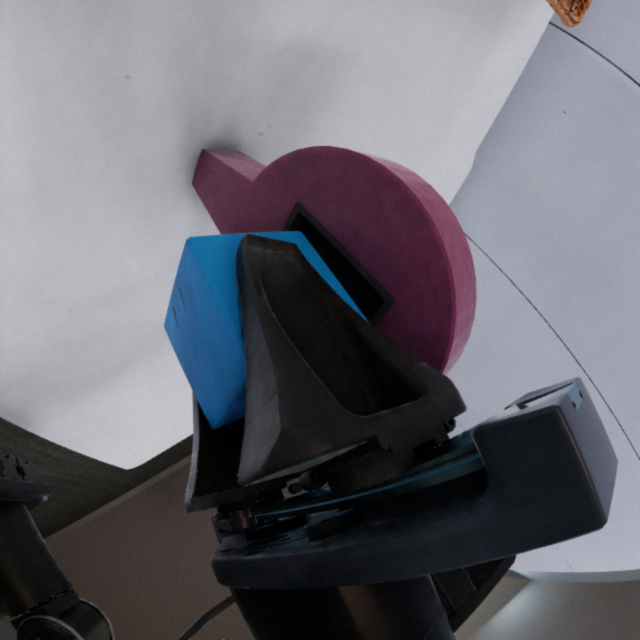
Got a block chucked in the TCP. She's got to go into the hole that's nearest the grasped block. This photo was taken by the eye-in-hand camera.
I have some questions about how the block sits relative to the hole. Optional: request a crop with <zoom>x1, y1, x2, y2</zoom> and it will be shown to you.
<zoom>150, 90, 440, 380</zoom>
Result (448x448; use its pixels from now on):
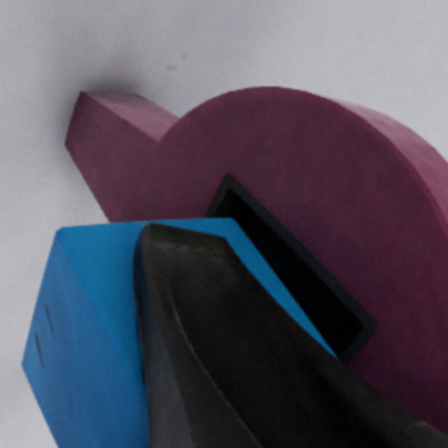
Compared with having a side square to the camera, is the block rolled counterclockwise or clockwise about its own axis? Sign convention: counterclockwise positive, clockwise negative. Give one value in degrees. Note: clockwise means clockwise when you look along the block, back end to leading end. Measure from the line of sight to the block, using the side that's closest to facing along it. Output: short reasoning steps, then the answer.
Across its leading end, its midline runs from (194, 279) to (288, 419)
Square to the camera, that would run from (216, 258) to (261, 430)
So it's rolled about 27° counterclockwise
Answer: 27
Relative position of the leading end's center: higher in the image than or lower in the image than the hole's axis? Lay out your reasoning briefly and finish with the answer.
Leading end at (238, 344), hole at (246, 322)
Gap along the axis ≈ 3.3 mm
Pushed straight in, it lands at (246, 341)
Its miss has a component of 19.0 px down in the image
Scale that way ≈ 3.61 px/mm
Offset = 19.0 / 3.61 = 5.3 mm
Answer: Lower
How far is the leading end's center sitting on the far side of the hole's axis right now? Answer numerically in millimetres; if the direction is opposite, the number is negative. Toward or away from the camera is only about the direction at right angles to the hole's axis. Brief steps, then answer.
Leading end at (238, 344), hole at (246, 322)
Gap along the axis ≈ 3.3 mm
Pushed straight in, it lands at (246, 341)
Its miss has a component of 5.9 px away from the camera
Scale that way ≈ 2.53 px/mm
Offset = 5.9 / 2.53 = 2.3 mm
Answer: 2.3
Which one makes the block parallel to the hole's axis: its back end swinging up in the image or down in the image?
Down
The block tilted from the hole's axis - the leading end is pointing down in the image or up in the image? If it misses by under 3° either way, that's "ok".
Down
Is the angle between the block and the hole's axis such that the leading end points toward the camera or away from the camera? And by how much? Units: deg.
Toward, 1°
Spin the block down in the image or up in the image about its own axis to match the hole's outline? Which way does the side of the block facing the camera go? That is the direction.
Up
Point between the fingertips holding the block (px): (142, 328)
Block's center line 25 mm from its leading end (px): (164, 364)
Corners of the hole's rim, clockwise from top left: (228, 186), (364, 325), (262, 445), (163, 320)
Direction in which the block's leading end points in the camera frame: [0.69, -0.21, 0.69]
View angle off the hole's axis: 45°
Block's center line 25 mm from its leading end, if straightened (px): (168, 371)
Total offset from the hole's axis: 5.8 mm
